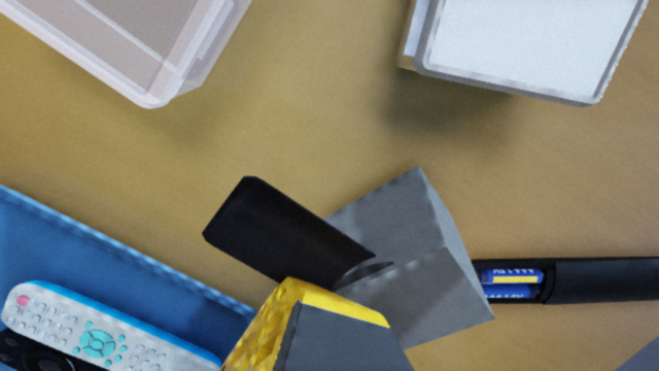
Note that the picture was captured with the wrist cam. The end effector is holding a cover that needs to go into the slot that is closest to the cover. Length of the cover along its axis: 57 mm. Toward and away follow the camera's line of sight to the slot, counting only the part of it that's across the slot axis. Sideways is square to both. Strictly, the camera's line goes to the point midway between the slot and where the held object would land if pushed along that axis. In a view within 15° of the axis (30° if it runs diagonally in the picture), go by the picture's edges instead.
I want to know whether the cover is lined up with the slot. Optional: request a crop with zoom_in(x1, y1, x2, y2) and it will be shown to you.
zoom_in(160, 71, 460, 371)
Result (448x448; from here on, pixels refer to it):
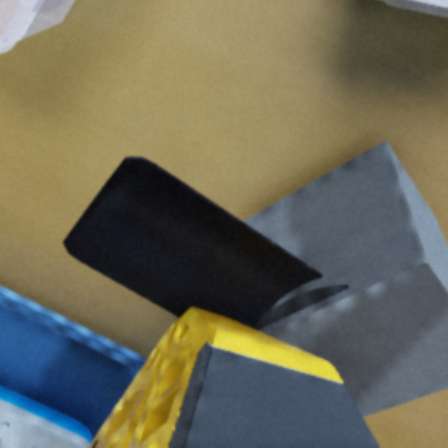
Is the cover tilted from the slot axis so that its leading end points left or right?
Right
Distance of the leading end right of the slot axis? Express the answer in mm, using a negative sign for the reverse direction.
-3.5
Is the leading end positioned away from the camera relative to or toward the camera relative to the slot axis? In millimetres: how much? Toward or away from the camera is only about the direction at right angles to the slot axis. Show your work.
Leading end at (277, 307), slot at (292, 306)
Gap along the axis ≈ 5.7 mm
Pushed straight in, it lands at (288, 321)
Its miss has a component of 9.0 px toward the camera
Scale that way ≈ 1.98 px/mm
Offset = 9.0 / 1.98 = 4.5 mm
=> Toward, 4.5 mm
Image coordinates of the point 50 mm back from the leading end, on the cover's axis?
(119, 212)
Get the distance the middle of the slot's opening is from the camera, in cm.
14.2 cm
